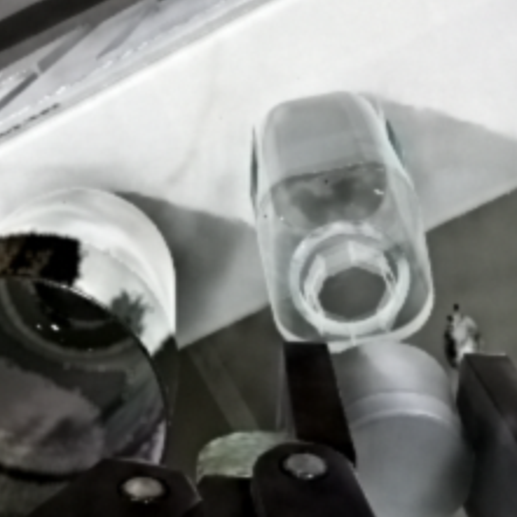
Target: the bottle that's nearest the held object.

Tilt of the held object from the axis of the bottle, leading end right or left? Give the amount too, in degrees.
0°

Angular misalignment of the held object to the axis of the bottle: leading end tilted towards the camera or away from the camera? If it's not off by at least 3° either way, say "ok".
Towards

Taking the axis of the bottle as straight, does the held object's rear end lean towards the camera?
No

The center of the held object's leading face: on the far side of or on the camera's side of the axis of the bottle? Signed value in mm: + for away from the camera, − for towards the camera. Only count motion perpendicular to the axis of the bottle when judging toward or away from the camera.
3.0

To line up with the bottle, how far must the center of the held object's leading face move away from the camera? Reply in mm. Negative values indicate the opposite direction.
-3.0
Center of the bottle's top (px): (354,303)
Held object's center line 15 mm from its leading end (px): (392,461)
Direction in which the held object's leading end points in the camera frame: [0.00, -0.44, 0.90]
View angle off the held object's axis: 37°
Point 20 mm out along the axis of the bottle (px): (363,346)
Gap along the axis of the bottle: 34.9 mm
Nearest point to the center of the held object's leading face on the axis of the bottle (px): (371,384)
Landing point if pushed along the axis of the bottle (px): (360,317)
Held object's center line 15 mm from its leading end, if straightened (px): (389,447)
